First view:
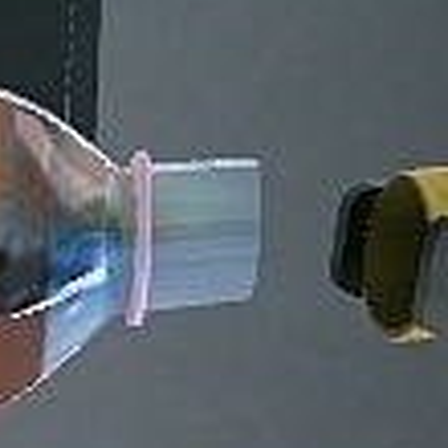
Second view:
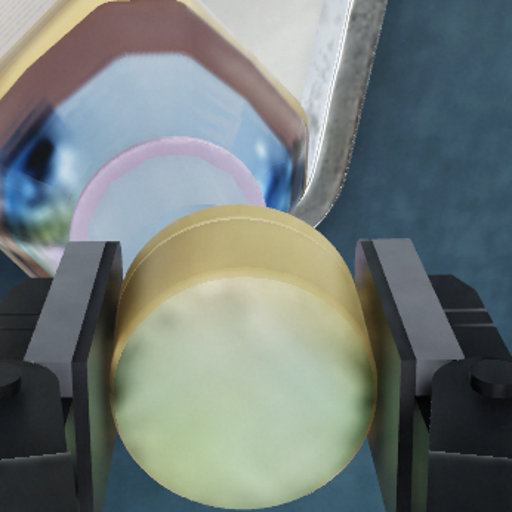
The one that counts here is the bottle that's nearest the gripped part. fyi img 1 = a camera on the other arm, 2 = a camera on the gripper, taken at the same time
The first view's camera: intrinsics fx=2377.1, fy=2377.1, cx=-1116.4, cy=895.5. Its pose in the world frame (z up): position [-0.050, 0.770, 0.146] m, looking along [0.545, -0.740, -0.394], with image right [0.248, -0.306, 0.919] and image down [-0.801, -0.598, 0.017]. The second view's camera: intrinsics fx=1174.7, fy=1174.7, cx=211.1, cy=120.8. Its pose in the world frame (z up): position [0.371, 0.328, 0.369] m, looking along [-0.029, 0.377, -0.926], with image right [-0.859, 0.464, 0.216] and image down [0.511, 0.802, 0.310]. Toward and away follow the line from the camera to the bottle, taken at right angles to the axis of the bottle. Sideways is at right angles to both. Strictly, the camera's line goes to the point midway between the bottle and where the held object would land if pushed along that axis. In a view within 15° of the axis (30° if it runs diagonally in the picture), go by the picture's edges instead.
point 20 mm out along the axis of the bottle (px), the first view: (369, 219)
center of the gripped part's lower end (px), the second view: (238, 316)
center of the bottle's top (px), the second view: (195, 285)
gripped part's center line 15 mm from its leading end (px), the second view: (240, 371)
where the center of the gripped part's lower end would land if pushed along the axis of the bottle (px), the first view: (249, 268)
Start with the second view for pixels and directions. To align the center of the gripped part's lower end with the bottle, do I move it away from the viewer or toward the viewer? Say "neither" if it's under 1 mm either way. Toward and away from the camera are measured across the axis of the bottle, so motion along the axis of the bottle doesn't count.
away
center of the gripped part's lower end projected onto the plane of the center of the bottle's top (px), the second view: (199, 239)
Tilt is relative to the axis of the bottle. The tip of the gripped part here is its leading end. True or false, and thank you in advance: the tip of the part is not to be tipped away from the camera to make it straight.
True
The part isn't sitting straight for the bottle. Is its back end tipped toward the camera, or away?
Toward
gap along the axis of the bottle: 25.1 mm
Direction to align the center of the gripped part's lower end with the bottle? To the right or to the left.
left
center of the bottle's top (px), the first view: (252, 228)
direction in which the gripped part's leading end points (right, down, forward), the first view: [-0.98, 0.05, 0.19]
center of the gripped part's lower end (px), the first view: (396, 257)
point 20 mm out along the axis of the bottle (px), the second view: (225, 348)
